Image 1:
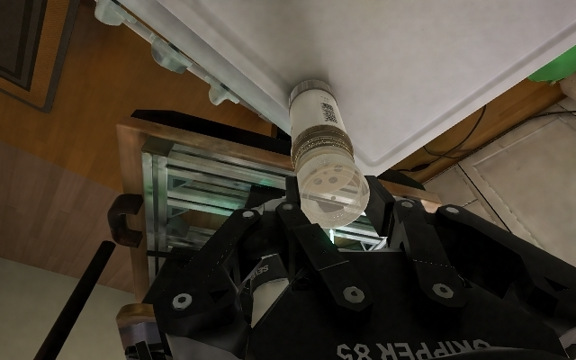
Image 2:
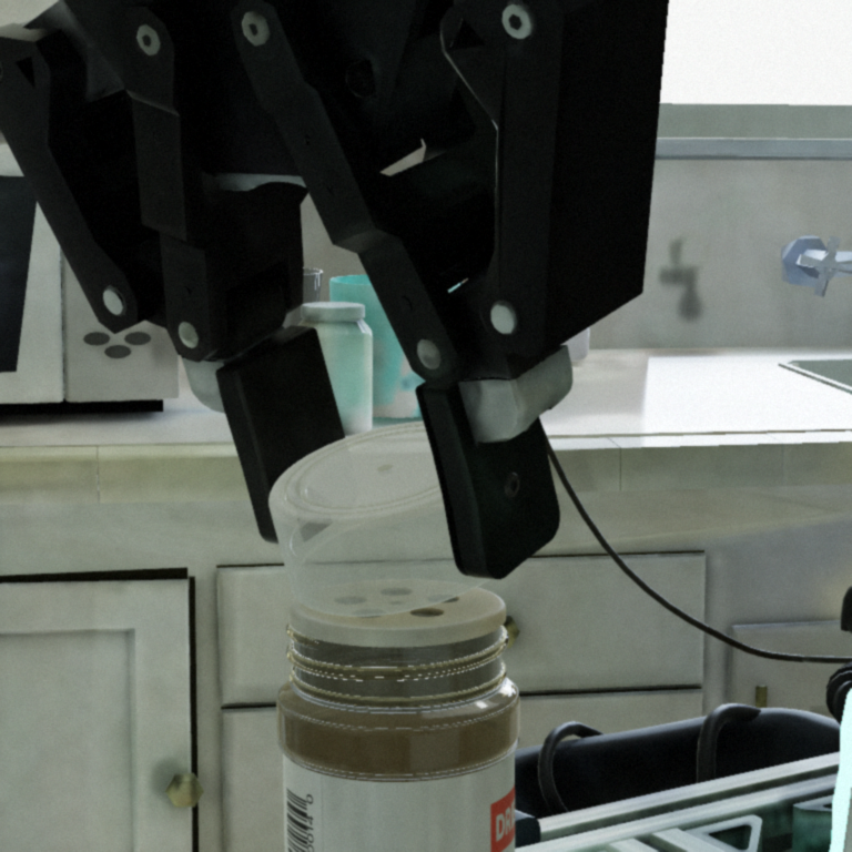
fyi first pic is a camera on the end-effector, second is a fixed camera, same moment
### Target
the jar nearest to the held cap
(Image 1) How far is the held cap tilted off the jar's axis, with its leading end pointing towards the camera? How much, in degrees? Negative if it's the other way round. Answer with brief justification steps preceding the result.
Leading end at [328, 185]
10 mm back along its center line: [330, 192]
If it were straight, that would be at [330, 196]
The difference has a component of 3.2 px nearer to the camera
At about 1.11 px/mm, that's 3.2 / 1.11 = 2.9 mm
Its tail end leans asin(2.9 / 10) = 17° that way, so its leading end points further from the camera
Final answer: -17

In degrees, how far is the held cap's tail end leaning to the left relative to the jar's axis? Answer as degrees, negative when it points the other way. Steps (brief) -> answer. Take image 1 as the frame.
Leading end at [328, 185]
10 mm back along its center line: [330, 192]
If it were straight, that would be at [330, 196]
The difference has a component of 1.4 px to the right
At about 1.63 px/mm, that's 1.4 / 1.63 = 0.9 mm
Its tail end leans asin(0.9 / 10) = 5° that way, so its leading end points to the left
Final answer: -5

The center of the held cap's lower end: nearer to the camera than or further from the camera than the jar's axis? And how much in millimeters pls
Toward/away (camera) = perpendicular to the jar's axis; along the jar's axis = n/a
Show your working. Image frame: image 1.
Image 1: leading end at [328, 185], jar at [325, 173]
Image 2: leading end at [407, 557], jar at [397, 602]
Let g be the gap along the axis, d the offset away from image 1's camera, and s the offset to the right in image 1
s ≈ 0.1 mm
In image 1 it looks 8.1 mm out along the axis: 0.67 g + 0.75 d = 8.1
In image 2 it looks 8.1 mm out along the axis: 0.97 g + 0.21 d + 0.11 s = 8.1
Solving: g = 7.4 mm, d = 4.2 mm
Final answer: Further, 4.2 mm

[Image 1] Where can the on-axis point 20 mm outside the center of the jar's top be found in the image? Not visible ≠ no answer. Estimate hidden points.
[329, 194]

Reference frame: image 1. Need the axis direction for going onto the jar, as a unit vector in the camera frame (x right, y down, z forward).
[-0.03, -0.67, 0.74]

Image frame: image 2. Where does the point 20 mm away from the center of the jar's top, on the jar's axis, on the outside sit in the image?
[395, 493]

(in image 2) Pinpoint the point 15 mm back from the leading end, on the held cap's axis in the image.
[388, 483]

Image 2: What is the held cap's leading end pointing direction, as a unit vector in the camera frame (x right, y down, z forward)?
[0.21, 0.91, 0.35]

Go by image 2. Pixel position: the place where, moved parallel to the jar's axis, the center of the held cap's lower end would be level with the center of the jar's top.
[407, 596]

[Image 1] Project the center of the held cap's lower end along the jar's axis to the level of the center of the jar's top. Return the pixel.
[326, 177]

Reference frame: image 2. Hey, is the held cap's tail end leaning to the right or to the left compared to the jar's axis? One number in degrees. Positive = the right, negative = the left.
-12
